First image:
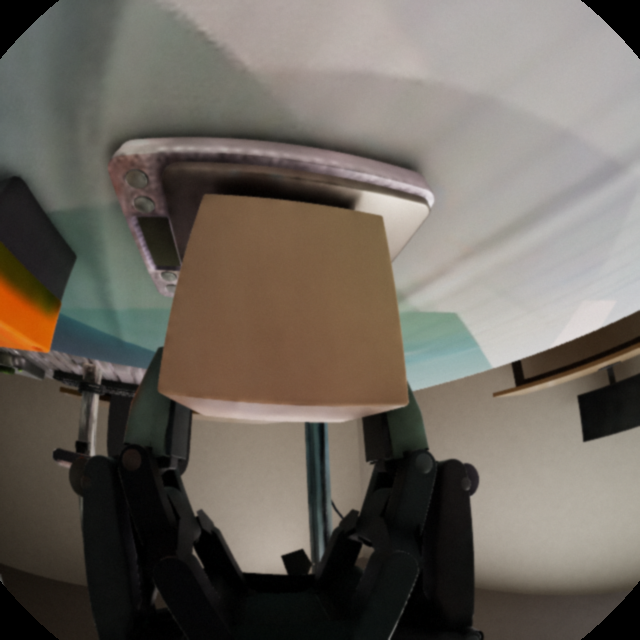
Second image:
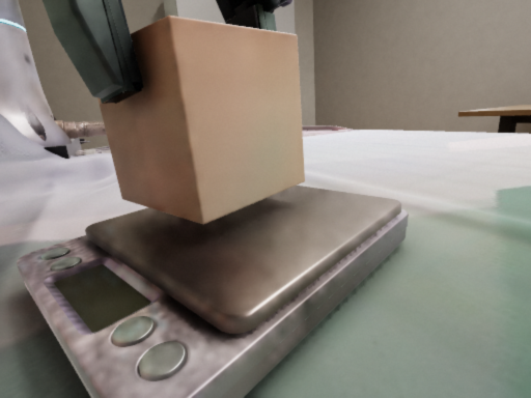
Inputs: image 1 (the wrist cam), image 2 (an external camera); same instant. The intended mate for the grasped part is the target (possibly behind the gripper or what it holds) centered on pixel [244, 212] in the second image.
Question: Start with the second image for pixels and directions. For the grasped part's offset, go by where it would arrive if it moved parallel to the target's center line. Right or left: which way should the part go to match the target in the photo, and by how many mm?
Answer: Right, 12.2 mm

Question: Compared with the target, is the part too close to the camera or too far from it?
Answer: Too far

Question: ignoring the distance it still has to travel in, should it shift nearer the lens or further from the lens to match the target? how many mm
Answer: nearer the lens, 11.9 mm
